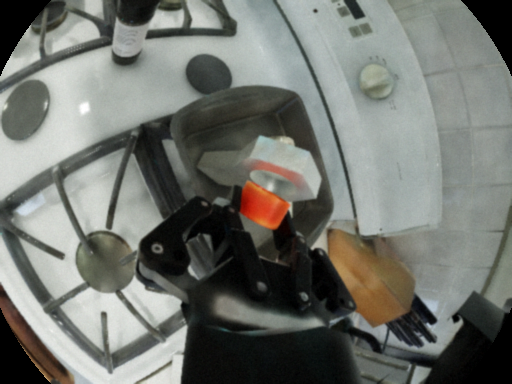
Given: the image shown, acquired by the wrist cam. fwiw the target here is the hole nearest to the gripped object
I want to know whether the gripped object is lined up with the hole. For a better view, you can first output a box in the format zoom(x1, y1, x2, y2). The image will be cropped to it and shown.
zoom(230, 140, 330, 240)
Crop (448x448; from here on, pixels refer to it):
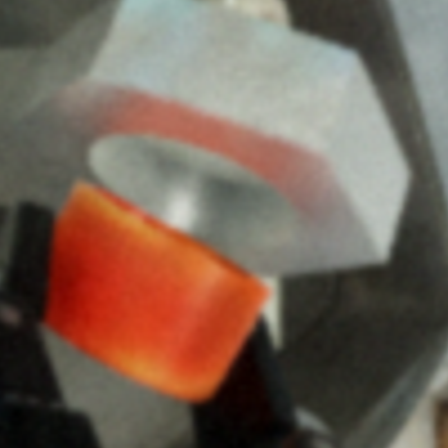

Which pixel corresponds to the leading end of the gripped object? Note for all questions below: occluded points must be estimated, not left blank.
(176, 234)

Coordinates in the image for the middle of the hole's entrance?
(193, 195)

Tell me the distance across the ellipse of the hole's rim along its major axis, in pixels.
224 px

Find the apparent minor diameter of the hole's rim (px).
83 px

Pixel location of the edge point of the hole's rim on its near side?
(210, 151)

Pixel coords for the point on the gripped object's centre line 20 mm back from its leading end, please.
(125, 324)

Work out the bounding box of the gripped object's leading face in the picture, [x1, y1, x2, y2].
[79, 180, 273, 289]

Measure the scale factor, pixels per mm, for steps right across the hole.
5.1

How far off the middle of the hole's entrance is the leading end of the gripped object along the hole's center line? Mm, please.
9 mm

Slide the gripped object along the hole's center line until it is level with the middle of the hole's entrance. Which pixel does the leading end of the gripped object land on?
(192, 193)

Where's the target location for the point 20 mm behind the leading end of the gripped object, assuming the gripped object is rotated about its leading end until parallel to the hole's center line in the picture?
(139, 329)

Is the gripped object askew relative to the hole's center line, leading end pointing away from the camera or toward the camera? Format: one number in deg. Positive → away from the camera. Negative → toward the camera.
-21.3

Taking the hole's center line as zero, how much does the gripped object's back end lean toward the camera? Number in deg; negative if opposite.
-21.3

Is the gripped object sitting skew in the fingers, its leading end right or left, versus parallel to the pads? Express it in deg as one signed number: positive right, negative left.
1.4

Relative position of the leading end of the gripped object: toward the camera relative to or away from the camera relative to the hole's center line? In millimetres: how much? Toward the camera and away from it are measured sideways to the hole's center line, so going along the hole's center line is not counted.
Unclear from this view: probably between 6 mm toward and 5 mm away. I'd look again from closer, or from another side.

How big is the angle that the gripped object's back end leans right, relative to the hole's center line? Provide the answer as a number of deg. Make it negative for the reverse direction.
-8.1

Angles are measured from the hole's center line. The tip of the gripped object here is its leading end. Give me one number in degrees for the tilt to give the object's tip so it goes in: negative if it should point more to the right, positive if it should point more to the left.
+8.1°

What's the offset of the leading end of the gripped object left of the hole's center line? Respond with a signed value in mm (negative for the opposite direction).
0

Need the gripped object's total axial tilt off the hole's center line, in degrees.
22.7 deg
